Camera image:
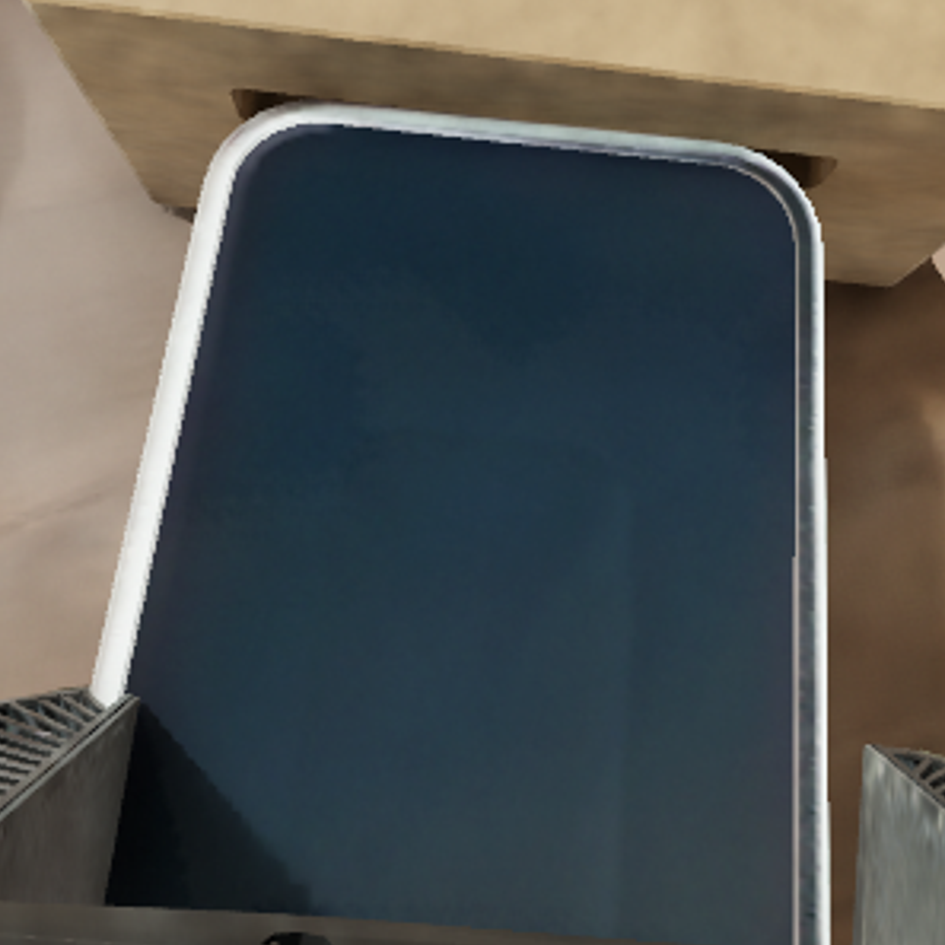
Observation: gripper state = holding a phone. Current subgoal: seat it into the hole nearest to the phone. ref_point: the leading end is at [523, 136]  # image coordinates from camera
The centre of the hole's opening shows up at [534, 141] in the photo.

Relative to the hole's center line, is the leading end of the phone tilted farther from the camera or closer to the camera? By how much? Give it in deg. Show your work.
If it were straight, the phone would be seen about 70° from end-on
It's seen about 61° from end-on
Its back end leans 70 - 61 = 9° closer to the camera, so its leading end points farther from the camera
Final answer: Farther, 9°

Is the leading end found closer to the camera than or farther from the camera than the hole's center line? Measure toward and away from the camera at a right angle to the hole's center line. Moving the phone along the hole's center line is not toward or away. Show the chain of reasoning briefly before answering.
Leading end at [523, 136], hole at [534, 141]
Gap along the axis ≈ 1.5 mm
Pushed straight in, it lands at [524, 125]
Its miss has a component of 15.1 px closer to the camera
Scale that way ≈ 2.51 px/mm
Offset = 15.1 / 2.51 = 6.0 mm
Final answer: Closer

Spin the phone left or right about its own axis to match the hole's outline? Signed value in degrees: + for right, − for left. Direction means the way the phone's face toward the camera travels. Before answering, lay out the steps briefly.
Across its leading end, its midline runs from [287, 110] to [756, 161]
Matched to the hole, that would run from [287, 108] to [756, 163]
So it's rolled about 1° left
Final answer: 1
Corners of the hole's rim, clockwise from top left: [227, 86], [842, 158], [814, 192], [242, 125]
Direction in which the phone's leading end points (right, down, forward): [0.09, -0.88, 0.46]
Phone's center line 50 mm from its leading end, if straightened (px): [482, 510]
